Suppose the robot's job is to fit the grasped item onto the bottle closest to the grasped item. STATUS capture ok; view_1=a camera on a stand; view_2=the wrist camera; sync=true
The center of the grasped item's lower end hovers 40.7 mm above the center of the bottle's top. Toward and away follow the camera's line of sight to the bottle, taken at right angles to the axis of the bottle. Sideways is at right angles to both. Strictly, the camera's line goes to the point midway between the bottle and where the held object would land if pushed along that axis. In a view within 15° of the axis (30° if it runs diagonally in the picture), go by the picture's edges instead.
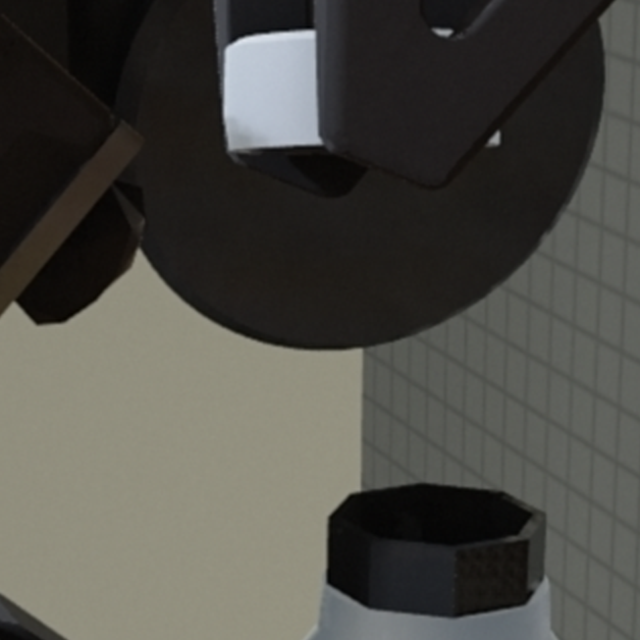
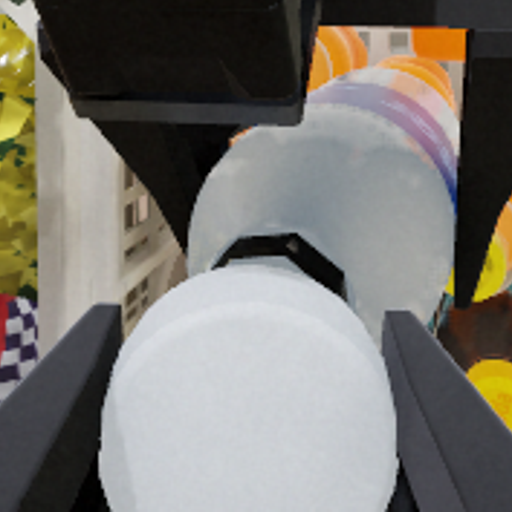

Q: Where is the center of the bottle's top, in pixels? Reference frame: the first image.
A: x=436, y=513
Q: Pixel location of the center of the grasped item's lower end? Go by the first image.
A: x=364, y=147
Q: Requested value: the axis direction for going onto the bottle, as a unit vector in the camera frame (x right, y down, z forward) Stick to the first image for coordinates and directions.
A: [-0.03, 0.94, 0.33]
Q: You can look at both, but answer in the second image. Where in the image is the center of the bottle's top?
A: x=266, y=323
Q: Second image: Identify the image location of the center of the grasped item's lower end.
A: x=250, y=397
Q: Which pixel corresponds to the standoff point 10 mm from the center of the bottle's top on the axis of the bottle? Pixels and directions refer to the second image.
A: x=251, y=347
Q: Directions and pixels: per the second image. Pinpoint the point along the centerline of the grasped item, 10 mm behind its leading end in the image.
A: x=248, y=444
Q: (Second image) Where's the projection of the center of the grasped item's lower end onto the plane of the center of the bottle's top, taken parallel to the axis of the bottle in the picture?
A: x=312, y=285
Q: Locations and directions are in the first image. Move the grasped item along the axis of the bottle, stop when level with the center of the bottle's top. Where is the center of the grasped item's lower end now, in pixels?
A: x=361, y=502
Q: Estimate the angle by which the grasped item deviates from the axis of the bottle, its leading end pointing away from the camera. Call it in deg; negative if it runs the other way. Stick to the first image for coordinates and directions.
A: -12
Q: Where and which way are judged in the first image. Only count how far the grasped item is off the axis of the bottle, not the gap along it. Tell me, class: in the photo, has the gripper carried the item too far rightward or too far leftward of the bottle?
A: It has carried it too far leftward.
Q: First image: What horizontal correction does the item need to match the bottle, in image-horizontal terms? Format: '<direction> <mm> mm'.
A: right 8.7 mm
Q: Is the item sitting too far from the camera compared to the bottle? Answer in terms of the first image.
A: Yes
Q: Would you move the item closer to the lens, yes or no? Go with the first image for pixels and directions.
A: Yes
